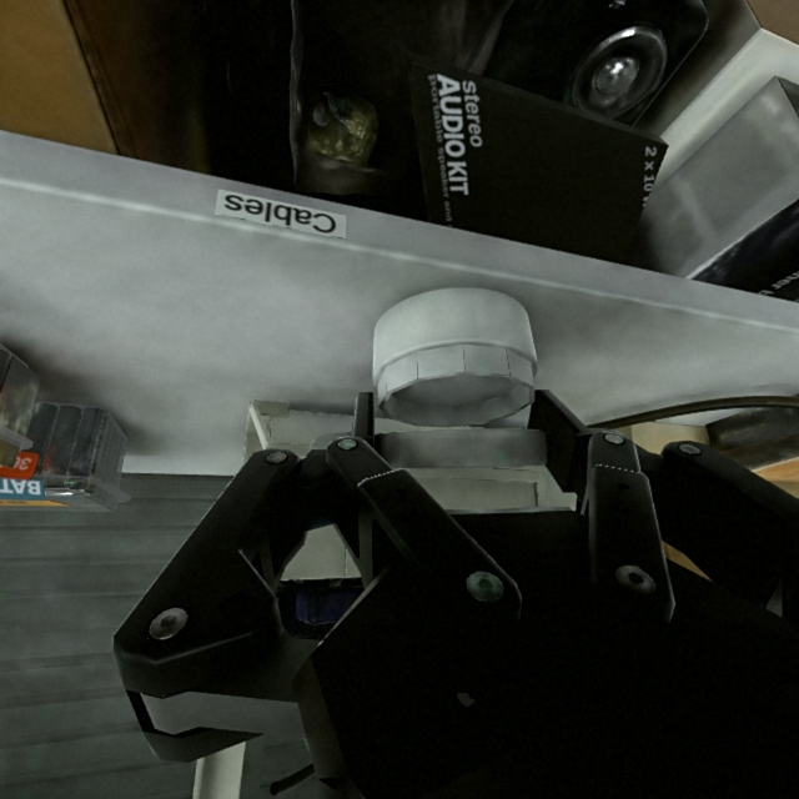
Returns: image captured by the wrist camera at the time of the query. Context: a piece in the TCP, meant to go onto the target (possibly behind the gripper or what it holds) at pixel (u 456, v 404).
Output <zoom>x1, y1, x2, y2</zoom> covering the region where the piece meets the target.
<zoom>310, 260, 580, 530</zoom>
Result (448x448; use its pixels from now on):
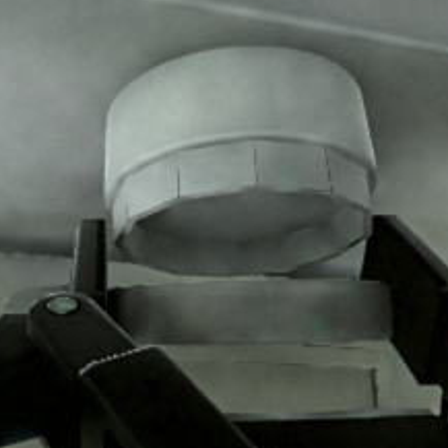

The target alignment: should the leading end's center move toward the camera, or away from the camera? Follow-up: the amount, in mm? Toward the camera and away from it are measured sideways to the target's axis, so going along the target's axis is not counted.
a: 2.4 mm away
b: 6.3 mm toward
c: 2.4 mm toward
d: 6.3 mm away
b

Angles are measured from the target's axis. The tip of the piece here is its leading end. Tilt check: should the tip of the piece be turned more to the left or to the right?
left

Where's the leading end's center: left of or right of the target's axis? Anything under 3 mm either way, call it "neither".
neither

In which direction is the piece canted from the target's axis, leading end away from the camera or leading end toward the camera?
Toward

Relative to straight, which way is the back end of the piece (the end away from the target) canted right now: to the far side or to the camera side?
Far side
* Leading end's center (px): (241, 286)
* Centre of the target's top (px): (242, 239)
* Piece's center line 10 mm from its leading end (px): (242, 330)
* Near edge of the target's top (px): (238, 186)
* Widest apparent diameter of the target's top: 258 px
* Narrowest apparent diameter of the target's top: 90 px
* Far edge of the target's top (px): (245, 277)
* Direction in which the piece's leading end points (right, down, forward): [-0.02, -0.99, 0.12]
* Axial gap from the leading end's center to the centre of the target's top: 8.9 mm
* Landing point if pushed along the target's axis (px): (238, 249)
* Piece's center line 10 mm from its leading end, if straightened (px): (244, 329)
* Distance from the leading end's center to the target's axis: 6.4 mm
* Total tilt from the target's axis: 14°
